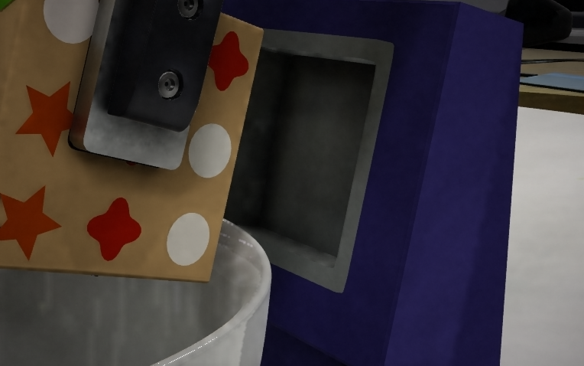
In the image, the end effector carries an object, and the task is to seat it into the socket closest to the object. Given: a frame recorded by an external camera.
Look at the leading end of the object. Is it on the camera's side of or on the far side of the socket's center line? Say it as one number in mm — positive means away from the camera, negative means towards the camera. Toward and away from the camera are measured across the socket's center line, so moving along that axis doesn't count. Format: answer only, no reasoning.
-27.9
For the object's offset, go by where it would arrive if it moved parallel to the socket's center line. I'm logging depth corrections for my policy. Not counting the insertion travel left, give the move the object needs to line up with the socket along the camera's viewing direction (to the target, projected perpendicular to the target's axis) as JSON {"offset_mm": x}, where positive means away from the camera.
{"offset_mm": 27.9}
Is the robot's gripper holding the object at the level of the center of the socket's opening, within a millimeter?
No
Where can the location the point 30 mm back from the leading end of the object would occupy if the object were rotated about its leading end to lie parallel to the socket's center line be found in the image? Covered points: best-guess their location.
(37, 122)
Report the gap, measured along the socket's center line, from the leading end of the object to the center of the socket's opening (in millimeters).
59.7 mm
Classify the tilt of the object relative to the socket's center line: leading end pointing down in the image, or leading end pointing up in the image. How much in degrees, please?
Down, 3 degrees
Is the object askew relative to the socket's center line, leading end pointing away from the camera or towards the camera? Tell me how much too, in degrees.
Away, 8 degrees
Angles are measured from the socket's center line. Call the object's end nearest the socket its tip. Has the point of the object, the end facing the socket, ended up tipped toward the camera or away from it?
Away from it
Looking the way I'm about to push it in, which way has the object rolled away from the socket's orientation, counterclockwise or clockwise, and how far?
Counterclockwise, 3°.
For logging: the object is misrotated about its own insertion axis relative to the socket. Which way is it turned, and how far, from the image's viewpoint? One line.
counterclockwise 3 degrees
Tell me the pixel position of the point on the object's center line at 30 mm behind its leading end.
(48, 116)
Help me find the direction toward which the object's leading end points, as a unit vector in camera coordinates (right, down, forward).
[0.67, 0.13, 0.73]
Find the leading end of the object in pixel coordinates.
(163, 140)
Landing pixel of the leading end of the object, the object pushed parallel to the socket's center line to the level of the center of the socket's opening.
(353, 167)
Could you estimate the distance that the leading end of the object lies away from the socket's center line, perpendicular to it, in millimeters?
28.0 mm
